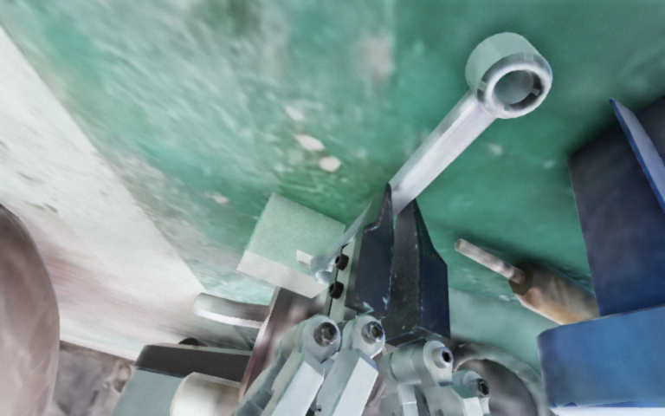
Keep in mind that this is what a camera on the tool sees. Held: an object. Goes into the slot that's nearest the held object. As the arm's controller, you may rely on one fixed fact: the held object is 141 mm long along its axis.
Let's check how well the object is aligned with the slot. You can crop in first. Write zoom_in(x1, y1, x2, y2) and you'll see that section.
zoom_in(250, 220, 390, 360)
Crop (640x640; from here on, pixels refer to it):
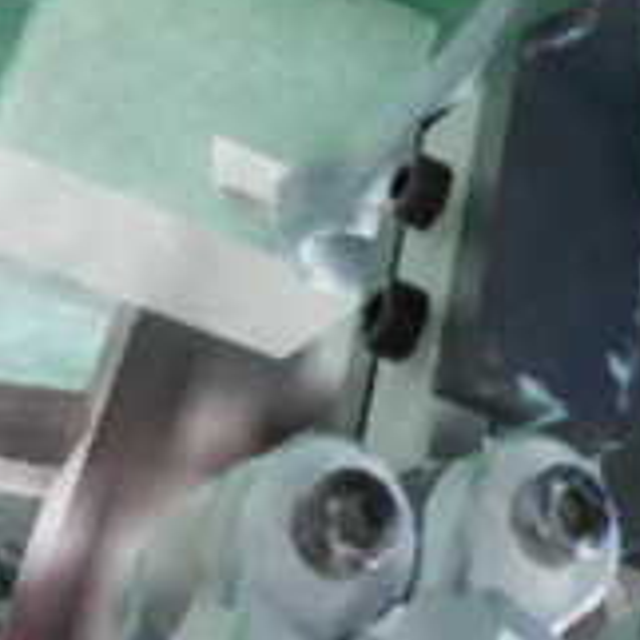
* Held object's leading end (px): [318, 270]
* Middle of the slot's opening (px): [277, 192]
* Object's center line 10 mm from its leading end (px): [354, 233]
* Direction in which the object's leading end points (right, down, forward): [-0.46, 0.60, 0.65]
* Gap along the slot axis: 13.5 mm
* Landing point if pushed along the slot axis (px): [279, 300]
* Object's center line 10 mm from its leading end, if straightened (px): [349, 246]
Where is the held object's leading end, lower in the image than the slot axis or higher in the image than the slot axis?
Lower
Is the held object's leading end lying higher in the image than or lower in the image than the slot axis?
Lower
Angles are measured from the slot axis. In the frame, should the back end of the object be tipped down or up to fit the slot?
down
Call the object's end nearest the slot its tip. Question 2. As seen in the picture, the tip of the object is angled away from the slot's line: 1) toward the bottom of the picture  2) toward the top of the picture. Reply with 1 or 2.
1
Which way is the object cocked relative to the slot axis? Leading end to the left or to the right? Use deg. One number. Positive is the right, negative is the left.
-4
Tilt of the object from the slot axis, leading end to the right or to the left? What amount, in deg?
Left, 4°
